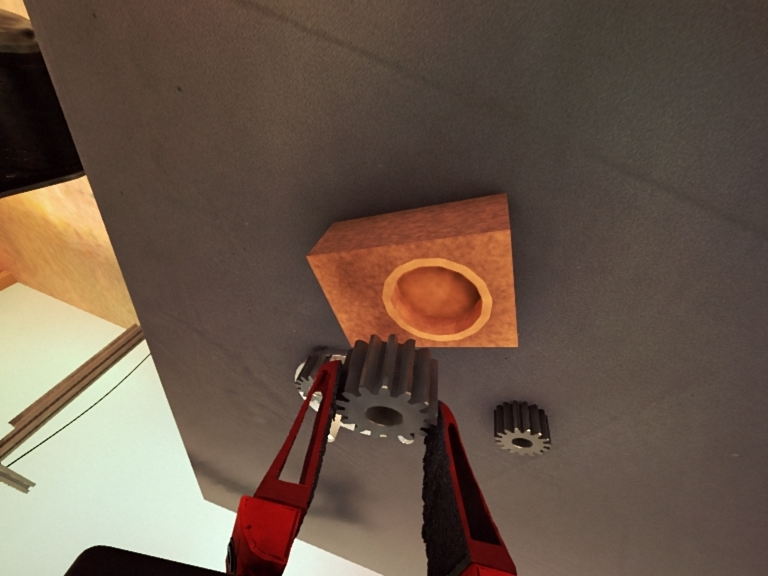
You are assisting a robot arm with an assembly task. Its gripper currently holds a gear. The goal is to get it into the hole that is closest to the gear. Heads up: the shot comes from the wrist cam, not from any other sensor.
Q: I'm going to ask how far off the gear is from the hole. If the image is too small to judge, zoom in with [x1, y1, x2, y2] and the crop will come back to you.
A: [300, 210, 570, 480]
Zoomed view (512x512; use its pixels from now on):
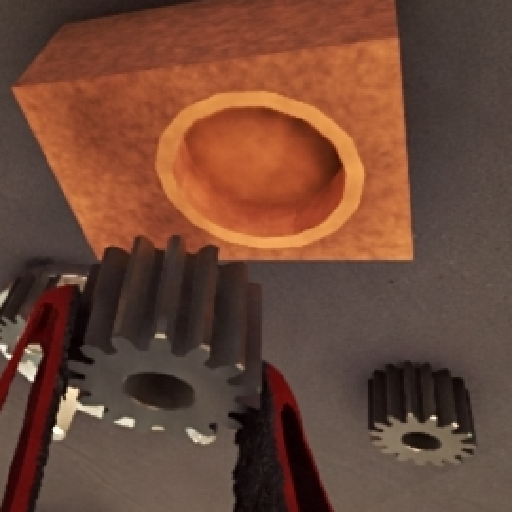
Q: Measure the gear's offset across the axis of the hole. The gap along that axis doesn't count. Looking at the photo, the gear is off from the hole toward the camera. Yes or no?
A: No
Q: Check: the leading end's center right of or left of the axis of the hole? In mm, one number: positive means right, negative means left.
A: -12.9
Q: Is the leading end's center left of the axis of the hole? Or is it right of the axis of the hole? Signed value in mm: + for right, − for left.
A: -12.9
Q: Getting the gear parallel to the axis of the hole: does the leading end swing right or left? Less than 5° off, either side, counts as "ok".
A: right
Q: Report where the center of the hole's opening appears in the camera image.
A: (255, 177)
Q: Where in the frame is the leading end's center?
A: (174, 292)
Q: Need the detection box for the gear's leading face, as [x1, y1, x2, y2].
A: [89, 233, 261, 341]
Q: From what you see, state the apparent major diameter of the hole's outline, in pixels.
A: 176 px
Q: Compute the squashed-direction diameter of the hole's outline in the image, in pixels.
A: 129 px
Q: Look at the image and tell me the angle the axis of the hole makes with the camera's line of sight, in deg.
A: 42°
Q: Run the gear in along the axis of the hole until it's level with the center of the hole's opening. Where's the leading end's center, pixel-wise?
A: (204, 189)
